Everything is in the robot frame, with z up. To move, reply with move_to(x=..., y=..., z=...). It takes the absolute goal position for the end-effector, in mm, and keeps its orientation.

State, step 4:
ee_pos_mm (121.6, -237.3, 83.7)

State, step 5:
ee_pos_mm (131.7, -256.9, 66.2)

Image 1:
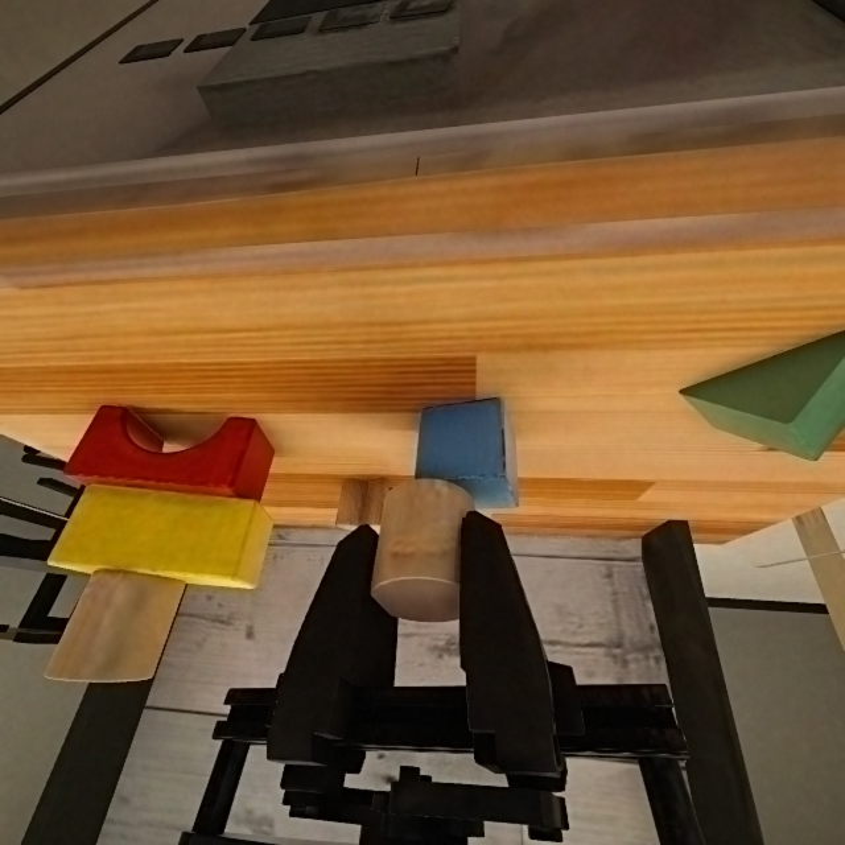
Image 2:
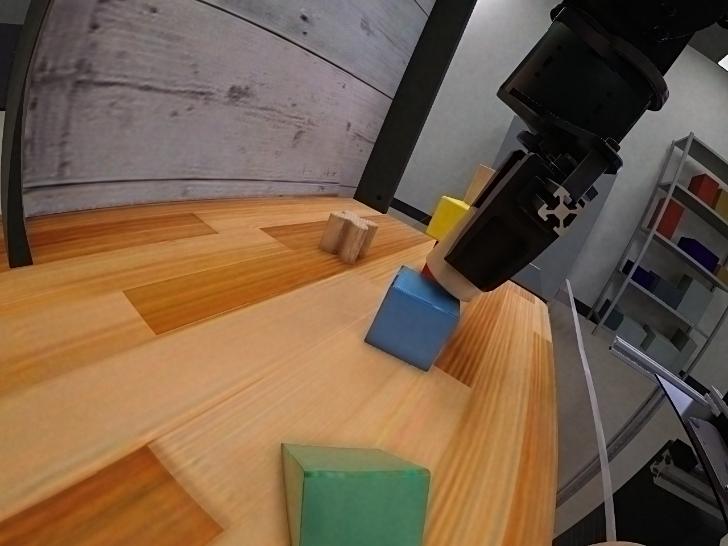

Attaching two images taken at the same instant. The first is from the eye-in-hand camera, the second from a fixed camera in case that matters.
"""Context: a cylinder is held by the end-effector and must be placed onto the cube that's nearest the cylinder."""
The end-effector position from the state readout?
(131.7, -256.9, 66.2)
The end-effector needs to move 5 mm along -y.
move_to(x=131.7, y=-261.9, z=66.2)
